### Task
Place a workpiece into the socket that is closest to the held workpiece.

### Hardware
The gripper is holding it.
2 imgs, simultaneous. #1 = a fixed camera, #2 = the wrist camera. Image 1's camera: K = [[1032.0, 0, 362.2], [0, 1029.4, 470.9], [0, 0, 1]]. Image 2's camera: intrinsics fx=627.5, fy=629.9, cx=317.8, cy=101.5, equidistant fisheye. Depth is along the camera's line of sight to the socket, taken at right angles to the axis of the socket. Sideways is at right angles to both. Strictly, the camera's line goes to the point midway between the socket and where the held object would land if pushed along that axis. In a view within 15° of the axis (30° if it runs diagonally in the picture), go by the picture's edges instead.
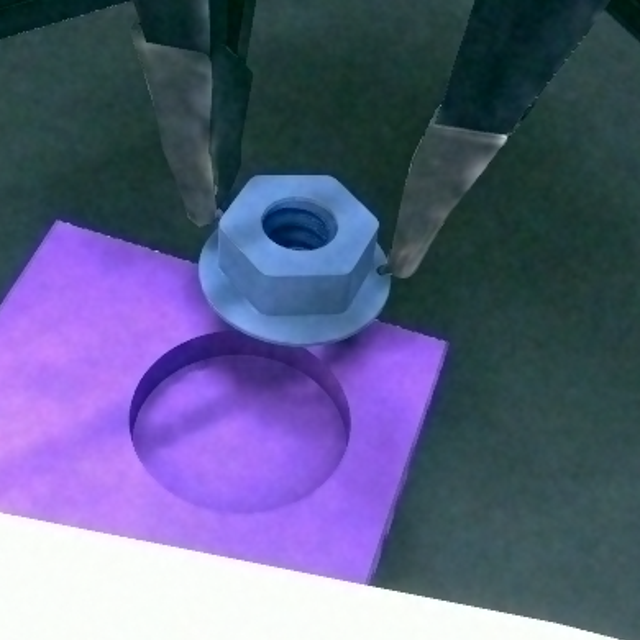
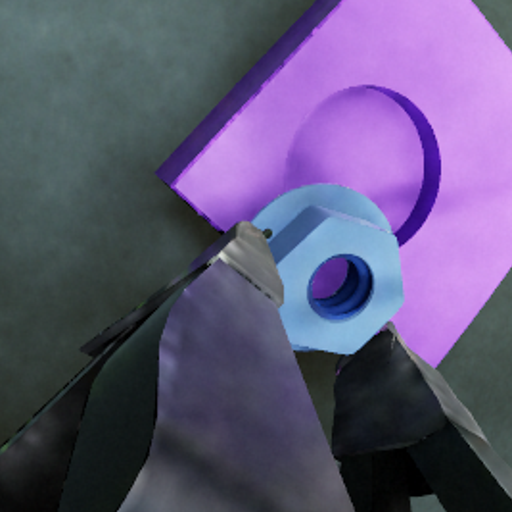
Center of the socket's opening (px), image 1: (241,417)
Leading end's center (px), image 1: (295,275)
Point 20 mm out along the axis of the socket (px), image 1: (243,347)
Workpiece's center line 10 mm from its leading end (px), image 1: (299,234)
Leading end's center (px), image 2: (316,268)
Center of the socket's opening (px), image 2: (367,173)
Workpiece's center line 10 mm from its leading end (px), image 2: (336,284)
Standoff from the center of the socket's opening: 12 mm
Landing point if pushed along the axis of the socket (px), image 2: (293,254)
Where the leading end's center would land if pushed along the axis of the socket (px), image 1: (291,320)
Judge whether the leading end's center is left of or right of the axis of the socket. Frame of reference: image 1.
Right
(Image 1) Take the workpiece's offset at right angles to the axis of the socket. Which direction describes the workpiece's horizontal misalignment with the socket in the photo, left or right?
Right
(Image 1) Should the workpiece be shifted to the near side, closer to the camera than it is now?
Yes
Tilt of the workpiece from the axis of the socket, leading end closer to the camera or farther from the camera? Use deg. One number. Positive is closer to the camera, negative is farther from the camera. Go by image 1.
3.0
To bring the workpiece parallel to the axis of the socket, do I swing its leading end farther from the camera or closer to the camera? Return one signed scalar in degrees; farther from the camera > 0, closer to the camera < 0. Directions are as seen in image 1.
3.0
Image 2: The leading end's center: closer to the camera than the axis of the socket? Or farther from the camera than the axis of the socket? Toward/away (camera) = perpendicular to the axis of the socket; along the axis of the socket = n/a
Closer
